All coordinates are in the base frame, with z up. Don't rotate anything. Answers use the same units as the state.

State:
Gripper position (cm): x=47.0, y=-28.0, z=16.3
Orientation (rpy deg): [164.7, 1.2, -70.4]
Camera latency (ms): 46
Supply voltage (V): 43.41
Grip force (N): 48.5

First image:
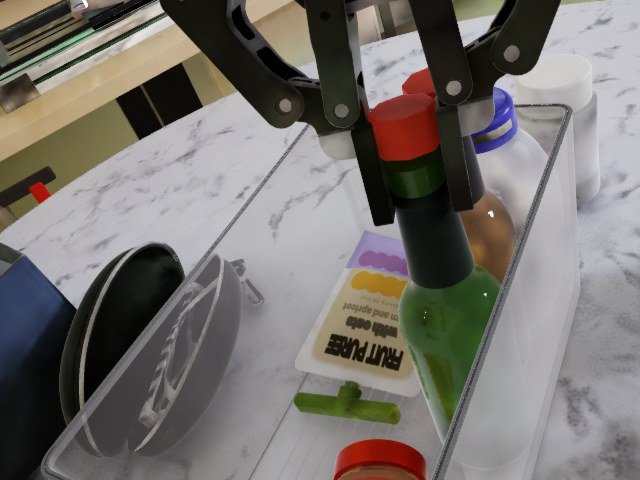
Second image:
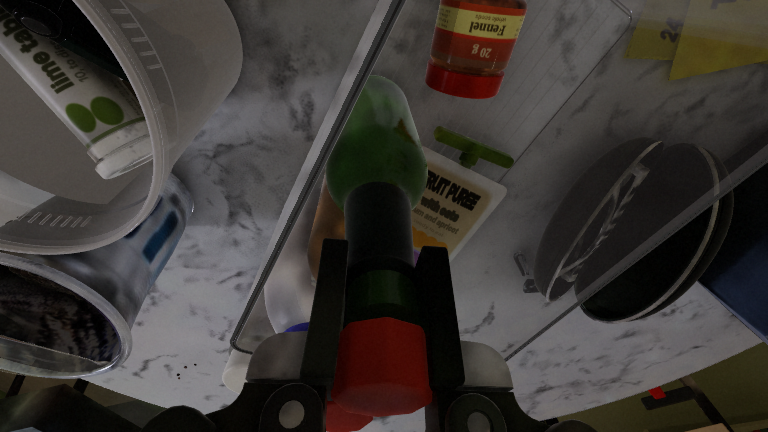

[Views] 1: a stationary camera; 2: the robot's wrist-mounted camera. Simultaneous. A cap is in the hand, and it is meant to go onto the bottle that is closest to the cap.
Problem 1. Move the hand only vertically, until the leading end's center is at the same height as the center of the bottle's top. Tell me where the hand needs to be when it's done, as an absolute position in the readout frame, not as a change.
x=47.0, y=-28.0, z=15.9
